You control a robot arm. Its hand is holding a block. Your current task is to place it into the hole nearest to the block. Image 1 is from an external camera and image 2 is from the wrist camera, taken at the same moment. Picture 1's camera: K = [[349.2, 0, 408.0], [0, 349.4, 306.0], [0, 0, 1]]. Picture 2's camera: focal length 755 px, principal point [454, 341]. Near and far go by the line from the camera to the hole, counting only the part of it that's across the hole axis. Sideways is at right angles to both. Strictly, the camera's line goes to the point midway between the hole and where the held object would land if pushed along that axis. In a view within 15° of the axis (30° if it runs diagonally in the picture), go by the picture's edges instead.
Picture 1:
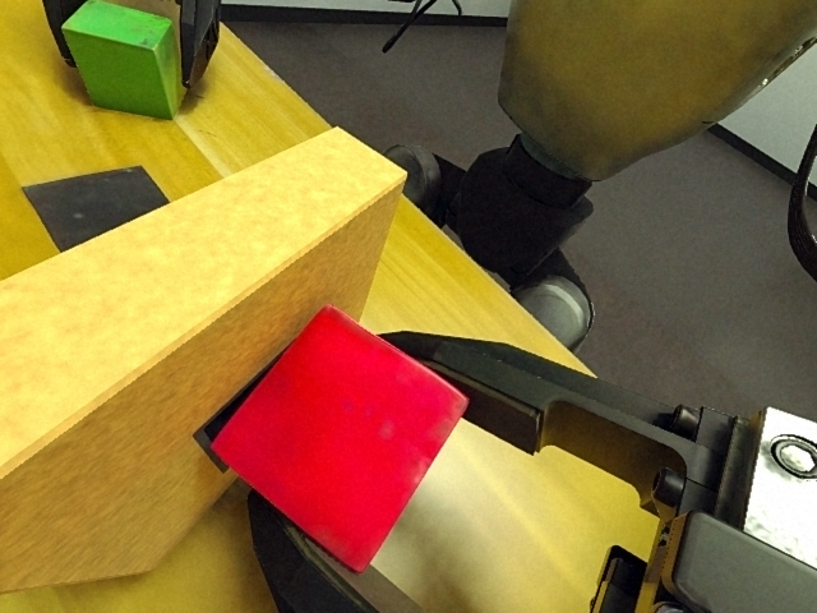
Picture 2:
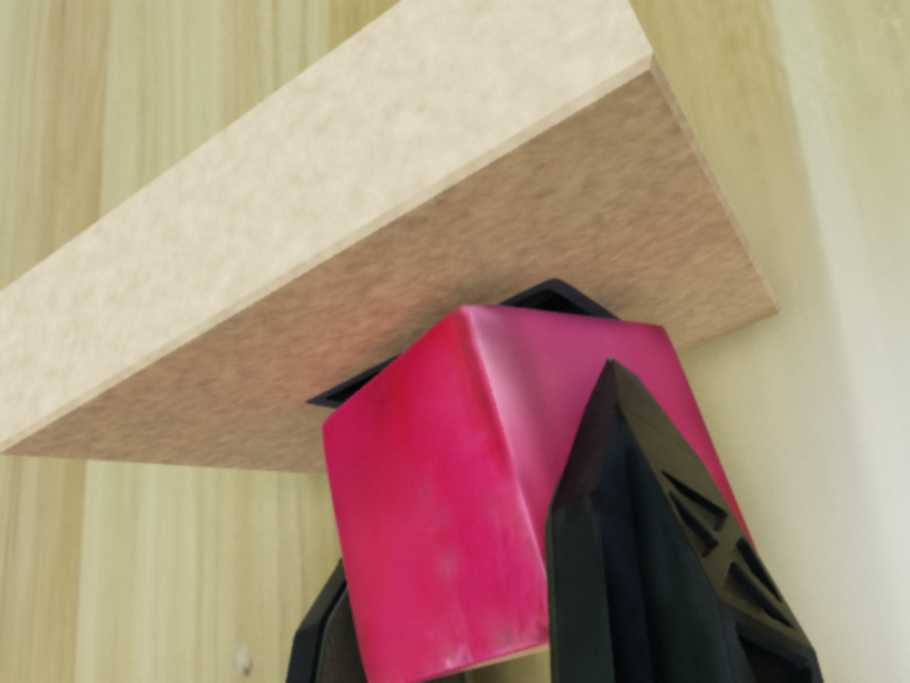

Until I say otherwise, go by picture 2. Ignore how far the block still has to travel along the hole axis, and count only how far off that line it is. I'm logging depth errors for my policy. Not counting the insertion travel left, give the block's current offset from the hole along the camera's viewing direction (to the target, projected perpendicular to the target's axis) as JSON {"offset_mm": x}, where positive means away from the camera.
{"offset_mm": -10.0}

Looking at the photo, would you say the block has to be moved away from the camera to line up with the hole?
Yes

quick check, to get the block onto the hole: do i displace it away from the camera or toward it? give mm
away from the camera, 10.0 mm

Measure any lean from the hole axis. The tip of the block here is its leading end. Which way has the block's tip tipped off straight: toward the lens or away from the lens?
Away from the lens, by 3°.

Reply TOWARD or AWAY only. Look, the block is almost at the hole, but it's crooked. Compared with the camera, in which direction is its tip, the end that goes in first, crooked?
AWAY

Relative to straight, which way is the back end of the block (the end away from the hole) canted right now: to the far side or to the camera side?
Camera side

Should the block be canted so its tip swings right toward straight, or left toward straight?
Left

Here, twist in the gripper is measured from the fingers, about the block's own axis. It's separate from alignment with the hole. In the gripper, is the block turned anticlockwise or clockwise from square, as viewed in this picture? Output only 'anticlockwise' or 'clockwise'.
anticlockwise

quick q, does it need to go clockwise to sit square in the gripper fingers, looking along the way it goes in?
yes

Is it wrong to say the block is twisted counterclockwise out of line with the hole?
No
